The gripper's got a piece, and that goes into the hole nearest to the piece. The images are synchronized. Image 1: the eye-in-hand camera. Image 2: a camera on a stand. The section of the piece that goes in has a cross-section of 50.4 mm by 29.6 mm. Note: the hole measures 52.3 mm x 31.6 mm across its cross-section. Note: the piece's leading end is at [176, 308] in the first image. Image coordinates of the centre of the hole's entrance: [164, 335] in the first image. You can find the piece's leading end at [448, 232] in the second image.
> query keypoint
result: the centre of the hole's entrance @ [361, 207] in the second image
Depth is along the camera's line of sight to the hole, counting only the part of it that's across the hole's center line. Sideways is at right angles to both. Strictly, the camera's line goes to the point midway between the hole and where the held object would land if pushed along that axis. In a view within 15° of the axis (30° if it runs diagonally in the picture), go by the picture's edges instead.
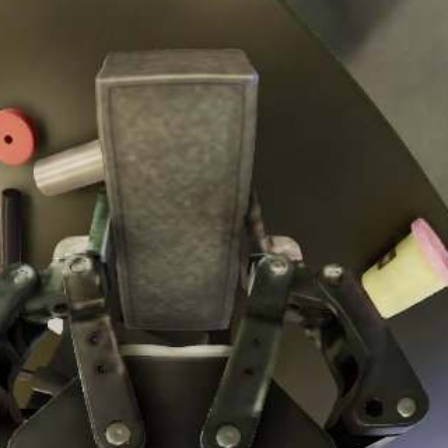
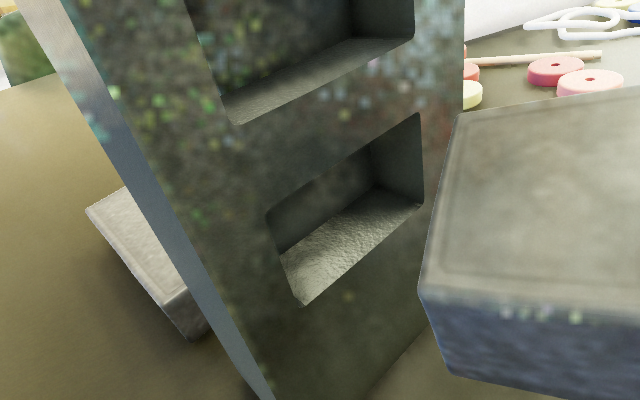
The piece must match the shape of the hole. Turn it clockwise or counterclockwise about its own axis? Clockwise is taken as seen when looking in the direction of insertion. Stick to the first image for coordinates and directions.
clockwise
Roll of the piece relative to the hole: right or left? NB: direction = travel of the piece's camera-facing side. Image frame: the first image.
right
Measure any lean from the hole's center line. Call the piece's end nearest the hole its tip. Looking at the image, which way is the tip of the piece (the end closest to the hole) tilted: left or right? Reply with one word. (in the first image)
right
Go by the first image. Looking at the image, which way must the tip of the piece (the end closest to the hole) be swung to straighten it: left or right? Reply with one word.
left
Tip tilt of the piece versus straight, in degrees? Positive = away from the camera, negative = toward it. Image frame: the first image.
+16°
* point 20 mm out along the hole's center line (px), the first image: [179, 313]
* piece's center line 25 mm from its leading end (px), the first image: [177, 276]
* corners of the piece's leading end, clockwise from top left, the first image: [130, 286], [223, 286], [228, 331], [125, 331]
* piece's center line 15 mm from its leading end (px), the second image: [528, 233]
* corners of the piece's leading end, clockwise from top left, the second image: [451, 111], [470, 200], [445, 376], [407, 293]
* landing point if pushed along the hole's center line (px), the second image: [369, 199]
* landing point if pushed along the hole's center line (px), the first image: [158, 334]
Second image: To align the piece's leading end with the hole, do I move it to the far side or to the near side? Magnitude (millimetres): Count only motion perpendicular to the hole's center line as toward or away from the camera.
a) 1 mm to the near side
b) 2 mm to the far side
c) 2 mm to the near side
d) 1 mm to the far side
c
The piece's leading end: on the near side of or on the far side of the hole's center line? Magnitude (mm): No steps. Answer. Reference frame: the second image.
2 mm to the far side
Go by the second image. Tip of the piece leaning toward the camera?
Yes
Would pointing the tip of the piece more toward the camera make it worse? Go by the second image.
Yes
